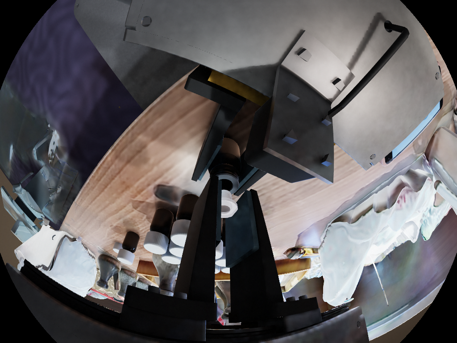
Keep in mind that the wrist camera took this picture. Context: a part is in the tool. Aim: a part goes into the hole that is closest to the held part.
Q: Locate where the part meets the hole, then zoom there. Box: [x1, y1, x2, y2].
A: [160, 140, 260, 240]
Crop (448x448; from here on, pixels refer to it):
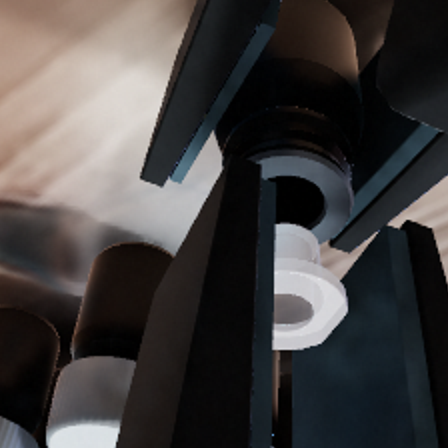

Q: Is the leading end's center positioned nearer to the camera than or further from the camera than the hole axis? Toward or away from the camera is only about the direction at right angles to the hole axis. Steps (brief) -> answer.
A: Leading end at (284, 247), hole at (286, 206)
Gap along the axis ≈ 2.4 mm
Pushed straight in, it lands at (284, 236)
Its miss has a component of 29.9 px further from the camera
Scale that way ≈ 4.99 px/mm
Offset = 29.9 / 4.99 = 6.0 mm
Final answer: Further

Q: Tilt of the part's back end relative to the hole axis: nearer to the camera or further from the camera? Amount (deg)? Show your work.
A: Leading end at (284, 247)
10 mm back along its center line: (284, 299)
If it were straight, that would be at (283, 299)
The difference has a component of 0.0 px further from the camera
At about 4.74 px/mm, that's 0.0 / 4.74 = 0.0 mm
Its back end leans asin(0.0 / 10) = 0° that way
Final answer: 0 degrees
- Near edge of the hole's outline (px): (287, 176)
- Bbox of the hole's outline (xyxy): [248, 176, 324, 233]
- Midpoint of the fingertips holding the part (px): (287, 269)
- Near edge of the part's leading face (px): (285, 222)
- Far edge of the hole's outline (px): (286, 233)
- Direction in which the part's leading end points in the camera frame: [-0.01, -0.61, 0.79]
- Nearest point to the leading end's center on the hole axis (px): (286, 217)
